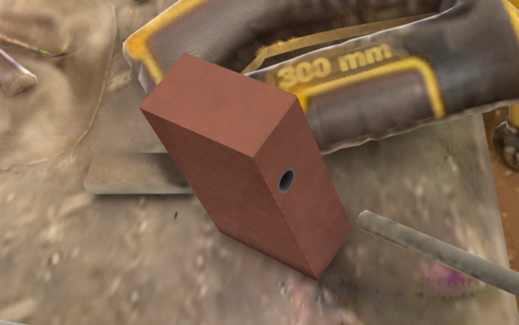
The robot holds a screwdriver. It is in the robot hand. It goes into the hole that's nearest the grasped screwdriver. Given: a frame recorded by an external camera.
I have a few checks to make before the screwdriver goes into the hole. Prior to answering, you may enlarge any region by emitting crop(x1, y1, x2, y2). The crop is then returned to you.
crop(210, 75, 460, 325)
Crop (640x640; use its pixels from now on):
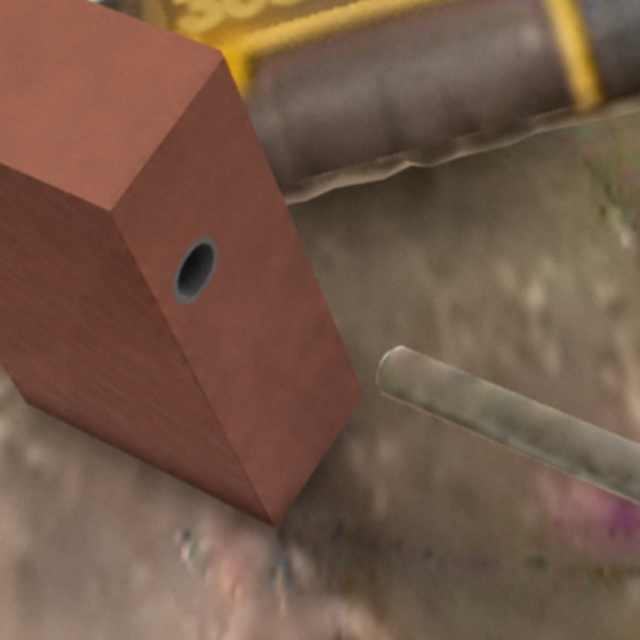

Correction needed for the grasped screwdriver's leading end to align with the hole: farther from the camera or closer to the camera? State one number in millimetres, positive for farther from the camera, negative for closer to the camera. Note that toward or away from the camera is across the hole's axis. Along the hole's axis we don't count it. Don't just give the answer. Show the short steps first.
Leading end at (387, 367), hole at (195, 270)
Gap along the axis ≈ 27.1 mm
Pushed straight in, it lands at (187, 278)
Its miss has a component of 4.3 px closer to the camera
Scale that way ≈ 4.38 px/mm
Offset = 4.3 / 4.38 = 1.0 mm
Answer: 1.0

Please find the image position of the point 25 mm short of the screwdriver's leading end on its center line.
(591, 459)

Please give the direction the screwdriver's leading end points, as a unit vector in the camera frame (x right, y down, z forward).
[-0.77, -0.34, 0.55]

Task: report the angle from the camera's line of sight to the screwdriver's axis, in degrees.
64°
